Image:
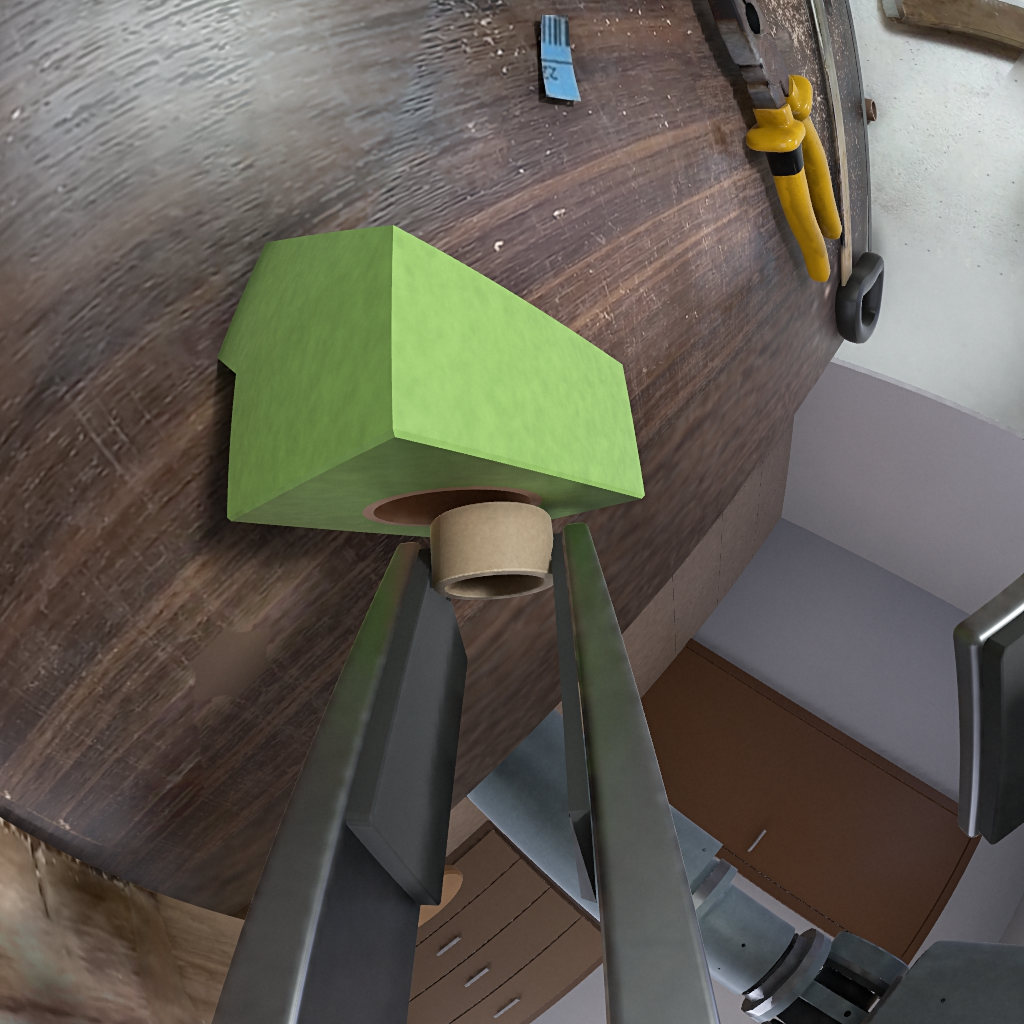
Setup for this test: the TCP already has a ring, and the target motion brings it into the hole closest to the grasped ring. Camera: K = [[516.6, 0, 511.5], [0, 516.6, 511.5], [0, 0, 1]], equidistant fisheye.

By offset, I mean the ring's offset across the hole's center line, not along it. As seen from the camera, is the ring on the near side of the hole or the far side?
far
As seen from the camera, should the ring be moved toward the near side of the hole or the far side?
near
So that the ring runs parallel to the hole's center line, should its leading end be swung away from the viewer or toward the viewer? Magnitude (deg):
10° toward
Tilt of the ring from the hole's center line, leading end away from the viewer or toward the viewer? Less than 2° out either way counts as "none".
Away
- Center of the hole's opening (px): [452, 509]
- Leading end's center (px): [490, 524]
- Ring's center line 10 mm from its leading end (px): [495, 581]
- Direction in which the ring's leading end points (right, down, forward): [-0.09, -0.93, 0.35]
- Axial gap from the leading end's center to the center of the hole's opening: 2 mm
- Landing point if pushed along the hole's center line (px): [489, 511]
